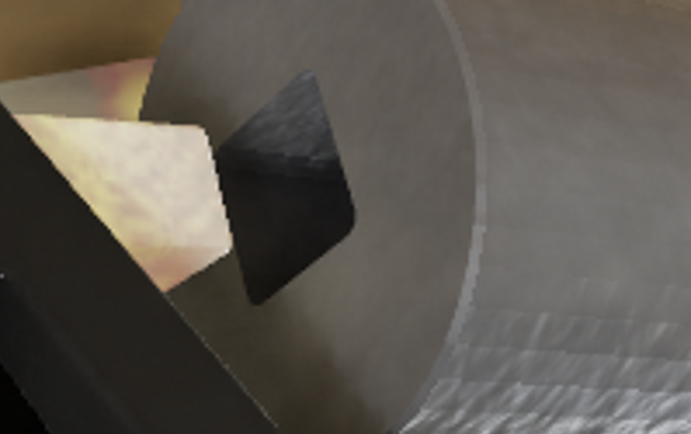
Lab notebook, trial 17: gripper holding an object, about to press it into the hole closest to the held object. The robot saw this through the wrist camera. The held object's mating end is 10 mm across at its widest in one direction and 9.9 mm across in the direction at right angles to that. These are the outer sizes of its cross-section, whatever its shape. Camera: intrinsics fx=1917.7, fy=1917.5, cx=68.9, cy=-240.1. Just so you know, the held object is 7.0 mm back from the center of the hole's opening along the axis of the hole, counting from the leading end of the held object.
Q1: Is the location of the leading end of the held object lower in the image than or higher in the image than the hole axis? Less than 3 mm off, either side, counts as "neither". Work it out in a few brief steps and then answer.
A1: Leading end at (192, 210), hole at (281, 187)
Gap along the axis ≈ 7.0 mm
Pushed straight in, it lands at (267, 218)
Its miss has a component of 32.1 px toward the bottom of the picture
Scale that way ≈ 13.66 px/mm
Offset = 32.1 / 13.66 = 2.3 mm
So: neither
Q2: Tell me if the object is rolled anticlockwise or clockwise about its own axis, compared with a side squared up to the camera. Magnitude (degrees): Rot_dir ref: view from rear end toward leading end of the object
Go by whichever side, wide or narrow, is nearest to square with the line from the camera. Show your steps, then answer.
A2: Across its leading end, its midline runs from (178, 147) to (207, 274)
Square to the camera, that would run from (193, 141) to (191, 279)
So it's rolled about 24° anticlockwise
So: 24 degrees anticlockwise
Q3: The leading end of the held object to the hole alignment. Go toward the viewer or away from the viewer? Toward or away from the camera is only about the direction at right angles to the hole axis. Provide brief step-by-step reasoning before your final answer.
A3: Leading end at (192, 210), hole at (281, 187)
Gap along the axis ≈ 7.0 mm
Pushed straight in, it lands at (267, 218)
Its miss has a component of 10.8 px away from the viewer
Scale that way ≈ 8.41 px/mm
Offset = 10.8 / 8.41 = 1.3 mm
So: Toward
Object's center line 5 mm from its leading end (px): (135, 208)
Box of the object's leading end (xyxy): [149, 122, 239, 297]
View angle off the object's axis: 56 degrees
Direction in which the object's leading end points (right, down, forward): [0.86, 0.14, 0.49]
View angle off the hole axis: 51 degrees
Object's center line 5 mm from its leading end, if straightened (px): (137, 203)
